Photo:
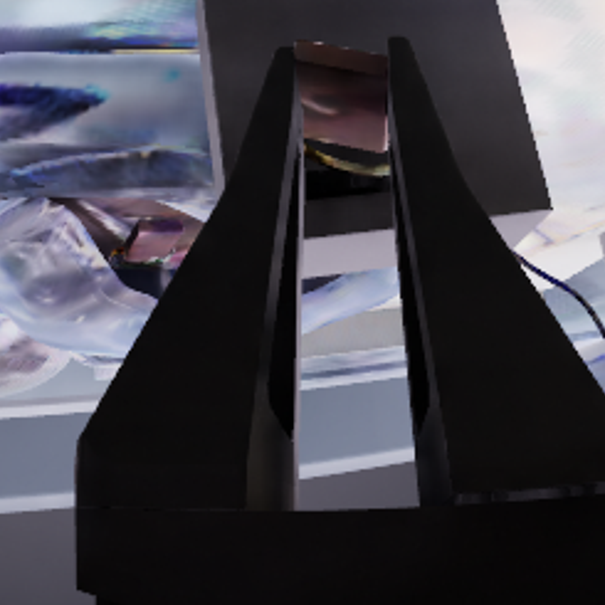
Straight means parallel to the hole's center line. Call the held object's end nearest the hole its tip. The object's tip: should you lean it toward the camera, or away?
toward

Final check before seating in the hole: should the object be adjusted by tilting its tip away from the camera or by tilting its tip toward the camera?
It should be adjusted by tilting its tip 4° toward the camera.

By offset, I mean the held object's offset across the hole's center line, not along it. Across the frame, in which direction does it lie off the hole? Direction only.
right

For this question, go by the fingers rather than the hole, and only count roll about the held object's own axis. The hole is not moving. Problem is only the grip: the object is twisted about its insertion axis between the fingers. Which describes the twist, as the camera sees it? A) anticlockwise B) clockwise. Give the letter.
B

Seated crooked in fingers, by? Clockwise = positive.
+14°

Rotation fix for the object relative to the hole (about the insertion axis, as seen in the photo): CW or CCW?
CCW

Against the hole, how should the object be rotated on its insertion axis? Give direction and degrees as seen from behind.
Anticlockwise 23°

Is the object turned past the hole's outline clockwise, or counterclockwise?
clockwise

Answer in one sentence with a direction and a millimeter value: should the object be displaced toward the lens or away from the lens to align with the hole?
It should be displaced 4.1 mm toward the lens.

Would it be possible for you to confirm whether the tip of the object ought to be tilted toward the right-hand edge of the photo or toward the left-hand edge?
It ought to be tilted toward the left-hand edge.

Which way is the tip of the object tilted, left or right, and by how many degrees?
Right, 10 degrees

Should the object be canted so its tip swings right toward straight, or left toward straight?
Left
